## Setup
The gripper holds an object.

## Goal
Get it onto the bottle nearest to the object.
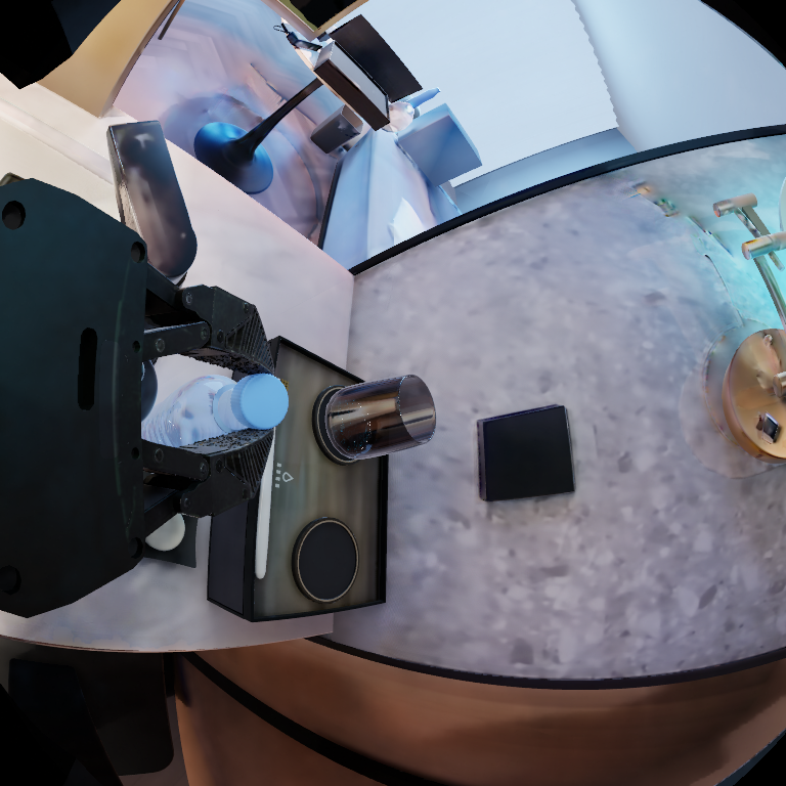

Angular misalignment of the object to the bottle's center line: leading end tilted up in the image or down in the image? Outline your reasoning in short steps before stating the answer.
Leading end at [254, 401]
10 mm back along its center line: [262, 401]
If it were straight, that would be at [264, 397]
The difference has a component of 2.6 px down in the image
At about 1.84 px/mm, that's 2.6 / 1.84 = 1.4 mm
Its rear end leans asin(1.4 / 10) = 8° that way, so its leading end points up in the image
Answer: Up
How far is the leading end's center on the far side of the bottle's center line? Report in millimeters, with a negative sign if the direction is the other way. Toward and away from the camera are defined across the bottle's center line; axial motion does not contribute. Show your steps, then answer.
Leading end at [254, 401], bottle at [243, 406]
Gap along the axis ≈ 12.9 mm
Pushed straight on, it lands at [243, 405]
Its miss has a component of 0.4 px toward the camera
Scale that way ≈ 1.38 px/mm
Offset = 0.4 / 1.38 = 0.3 mm
Answer: -0.3
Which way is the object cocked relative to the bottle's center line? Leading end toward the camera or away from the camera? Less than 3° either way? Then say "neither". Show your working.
If it were straight, the object would be seen about 35° from end-on
It's seen about 25° from end-on
Its rear end leans 35 - 25 = 10° toward the camera, so its leading end points away from the camera
Answer: Away
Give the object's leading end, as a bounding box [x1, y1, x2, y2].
[230, 374, 277, 428]
